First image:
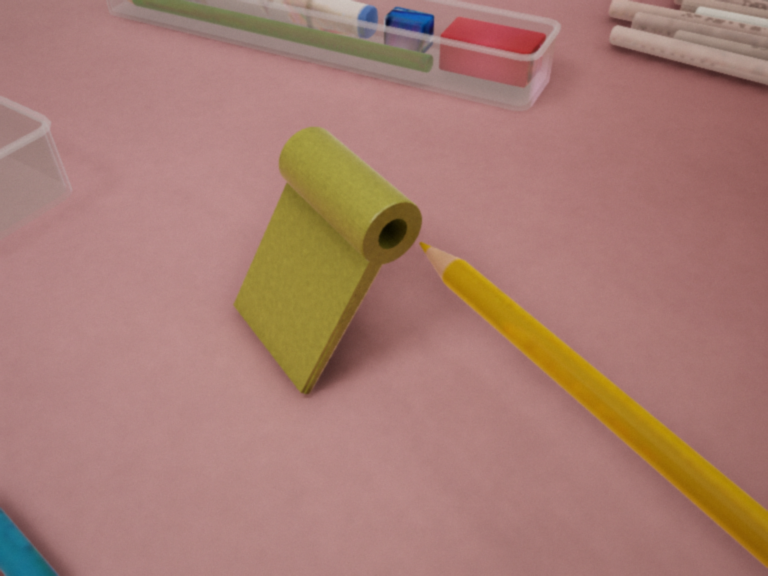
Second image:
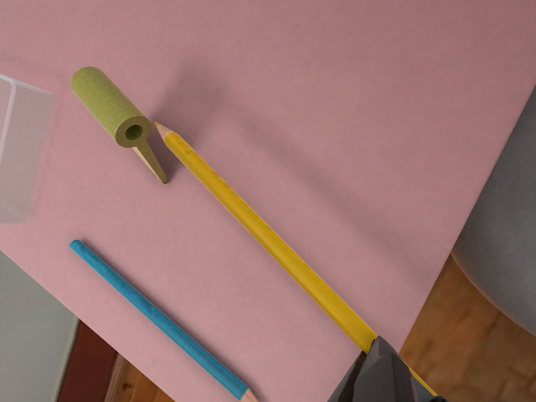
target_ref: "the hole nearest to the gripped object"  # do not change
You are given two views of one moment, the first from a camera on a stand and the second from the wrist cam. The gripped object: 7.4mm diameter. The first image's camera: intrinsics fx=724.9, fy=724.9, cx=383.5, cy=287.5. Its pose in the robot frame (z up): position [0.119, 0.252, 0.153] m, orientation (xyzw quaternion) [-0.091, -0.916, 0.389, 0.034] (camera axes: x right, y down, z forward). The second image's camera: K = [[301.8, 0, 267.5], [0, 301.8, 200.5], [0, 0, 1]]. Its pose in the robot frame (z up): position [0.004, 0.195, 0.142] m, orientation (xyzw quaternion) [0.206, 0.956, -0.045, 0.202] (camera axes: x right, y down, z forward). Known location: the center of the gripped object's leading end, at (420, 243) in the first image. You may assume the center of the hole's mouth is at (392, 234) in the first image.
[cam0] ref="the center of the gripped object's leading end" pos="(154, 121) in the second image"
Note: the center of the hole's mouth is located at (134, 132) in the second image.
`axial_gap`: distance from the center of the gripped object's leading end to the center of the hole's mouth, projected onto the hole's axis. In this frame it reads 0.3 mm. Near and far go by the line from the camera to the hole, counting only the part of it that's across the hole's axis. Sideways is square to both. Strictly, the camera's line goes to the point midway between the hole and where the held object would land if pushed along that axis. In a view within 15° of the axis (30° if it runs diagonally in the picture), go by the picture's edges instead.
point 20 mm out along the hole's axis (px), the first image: (445, 281)
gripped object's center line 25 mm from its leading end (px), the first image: (487, 300)
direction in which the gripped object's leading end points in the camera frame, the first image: [-0.58, -0.56, 0.59]
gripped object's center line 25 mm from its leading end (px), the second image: (186, 154)
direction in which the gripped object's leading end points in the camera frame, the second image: [-0.68, -0.66, 0.31]
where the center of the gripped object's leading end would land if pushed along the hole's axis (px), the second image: (154, 121)
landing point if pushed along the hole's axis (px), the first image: (419, 242)
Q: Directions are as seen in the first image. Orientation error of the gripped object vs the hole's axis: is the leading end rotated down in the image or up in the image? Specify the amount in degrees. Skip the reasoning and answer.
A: 1° down
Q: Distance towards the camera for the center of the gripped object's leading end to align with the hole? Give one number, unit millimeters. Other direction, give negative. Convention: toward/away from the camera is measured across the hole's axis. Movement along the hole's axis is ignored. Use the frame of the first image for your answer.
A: 10.1
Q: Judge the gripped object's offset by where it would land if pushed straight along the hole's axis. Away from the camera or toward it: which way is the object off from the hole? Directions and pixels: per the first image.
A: away
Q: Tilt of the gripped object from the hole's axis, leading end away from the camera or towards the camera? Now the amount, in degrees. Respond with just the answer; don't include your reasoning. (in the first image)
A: 0°
